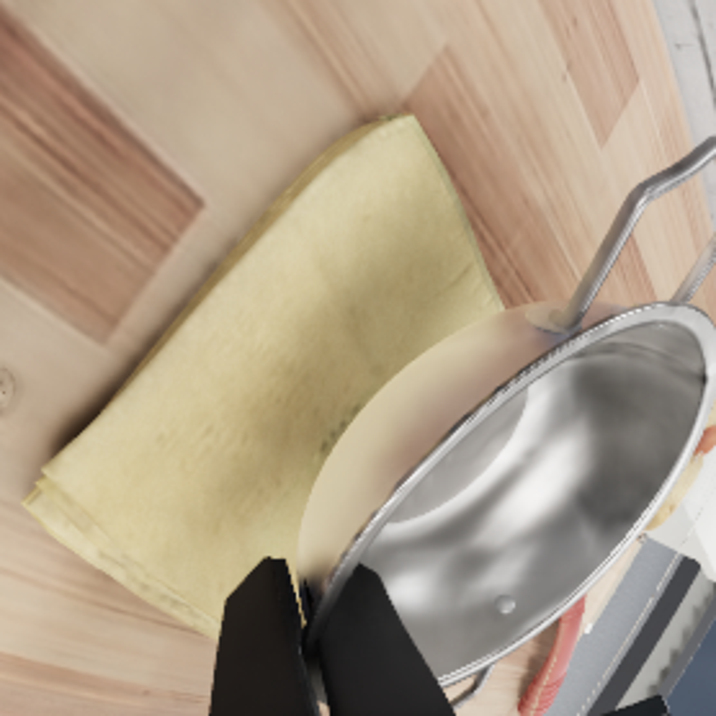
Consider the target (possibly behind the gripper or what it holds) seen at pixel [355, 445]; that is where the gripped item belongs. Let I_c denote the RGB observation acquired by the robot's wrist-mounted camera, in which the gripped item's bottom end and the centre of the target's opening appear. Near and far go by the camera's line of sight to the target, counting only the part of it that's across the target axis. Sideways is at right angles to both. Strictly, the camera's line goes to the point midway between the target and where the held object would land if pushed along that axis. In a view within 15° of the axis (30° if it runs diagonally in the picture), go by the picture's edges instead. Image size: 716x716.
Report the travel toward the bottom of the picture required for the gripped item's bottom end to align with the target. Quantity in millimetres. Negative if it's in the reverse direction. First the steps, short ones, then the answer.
Leading end at [440, 439], target at [355, 445]
Gap along the axis ≈ 17.4 mm
Pushed straight in, it lands at [380, 405]
Its miss has a component of 47.5 px toward the top of the picture
Scale that way ≈ 4.65 px/mm
Offset = 47.5 / 4.65 = 10.2 mm
=> 10.2
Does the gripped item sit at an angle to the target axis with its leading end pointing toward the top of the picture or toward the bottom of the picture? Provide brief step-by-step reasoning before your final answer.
Leading end at [440, 439]
30 mm back along its center line: [538, 539]
If it were straight, that would be at [564, 504]
The difference has a component of 42.3 px toward the bottom of the picture
At about 5.53 px/mm, that's 42.3 / 5.53 = 7.6 mm
Its tail end leans asin(7.6 / 30) = 15° that way, so its leading end points toward the top of the picture
=> up
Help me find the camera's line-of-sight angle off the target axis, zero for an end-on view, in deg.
53°
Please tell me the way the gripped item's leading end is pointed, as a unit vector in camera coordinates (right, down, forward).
[-0.53, -0.47, 0.71]
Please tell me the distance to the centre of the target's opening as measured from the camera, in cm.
16.4 cm
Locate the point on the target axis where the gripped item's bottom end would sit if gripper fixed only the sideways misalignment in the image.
[414, 482]
